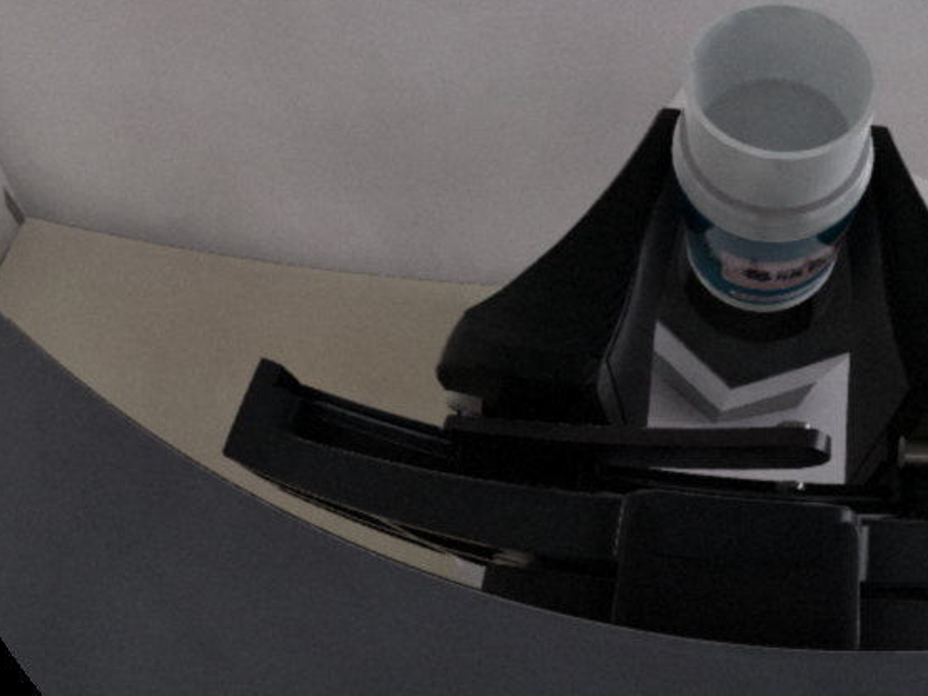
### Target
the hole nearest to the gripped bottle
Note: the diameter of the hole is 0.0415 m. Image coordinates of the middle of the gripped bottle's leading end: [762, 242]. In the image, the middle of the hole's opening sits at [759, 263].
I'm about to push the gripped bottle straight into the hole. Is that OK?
Not yet. Tilt the gripped bottle's back end 3.4 degrees right, pivoting on its leading end. Shift the gripped bottle 2.3 mm toward the camera. Then guide it straight in.
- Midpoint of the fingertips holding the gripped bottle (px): [771, 149]
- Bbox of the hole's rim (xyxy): [678, 191, 838, 342]
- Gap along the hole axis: 9.2 mm
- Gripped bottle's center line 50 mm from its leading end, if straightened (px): [790, 142]
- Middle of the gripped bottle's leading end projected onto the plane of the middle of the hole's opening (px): [758, 254]
